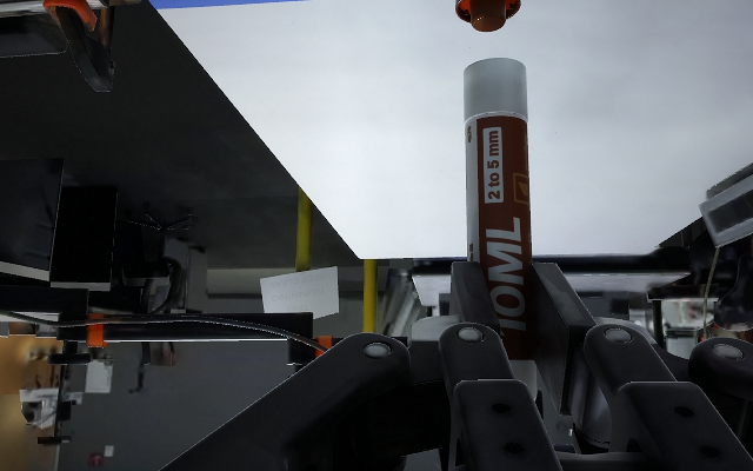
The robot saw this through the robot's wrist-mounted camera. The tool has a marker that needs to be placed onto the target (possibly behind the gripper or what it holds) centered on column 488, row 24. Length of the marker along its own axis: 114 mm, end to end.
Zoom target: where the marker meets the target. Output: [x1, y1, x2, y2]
[390, 0, 620, 230]
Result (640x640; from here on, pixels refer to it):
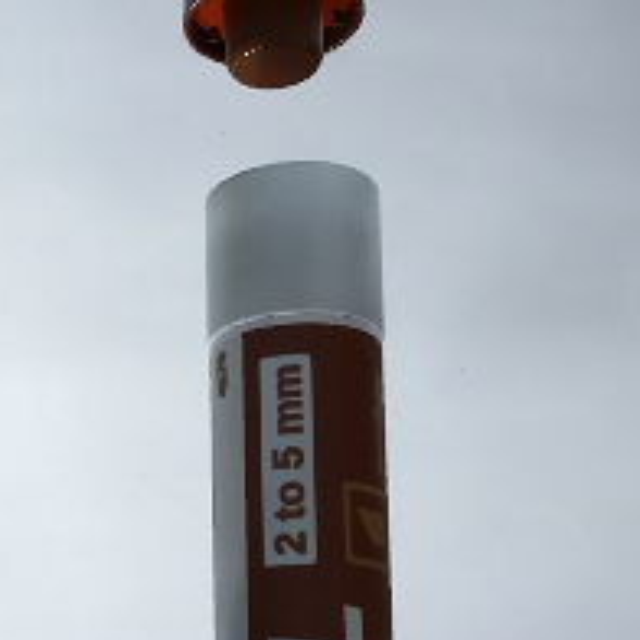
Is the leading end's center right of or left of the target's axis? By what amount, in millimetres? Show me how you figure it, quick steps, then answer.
Leading end at (291, 198), target at (274, 68)
Gap along the axis ≈ 14.5 mm
Pushed straight on, it lands at (286, 70)
Its miss has a component of 11.1 px right
Scale that way ≈ 9.7 px/mm
Offset = 11.1 / 9.7 = 1.1 mm
Answer: right, 1.1 mm
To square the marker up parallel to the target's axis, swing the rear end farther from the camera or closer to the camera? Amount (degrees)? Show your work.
If it were straight, the marker would be seen about 64° from end-on
It's seen about 65° from end-on
Its rear end leans 65 - 64 = 1° farther from the camera, so its leading end points closer to the camera
Answer: closer, 1 deg
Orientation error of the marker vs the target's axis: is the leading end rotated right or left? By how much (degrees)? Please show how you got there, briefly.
Leading end at (291, 198)
30 mm back along its center line: (298, 479)
If it were straight, that would be at (303, 477)
The difference has a component of 4.5 px left
At about 10.17 px/mm, that's 4.5 / 10.17 = 0.4 mm
Its rear end leans asin(0.4 / 30) = 1° that way, so its leading end points right
Answer: right, 1 deg
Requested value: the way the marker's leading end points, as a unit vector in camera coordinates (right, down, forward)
[0.01, -0.98, 0.19]
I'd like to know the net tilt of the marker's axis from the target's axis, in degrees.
1 deg
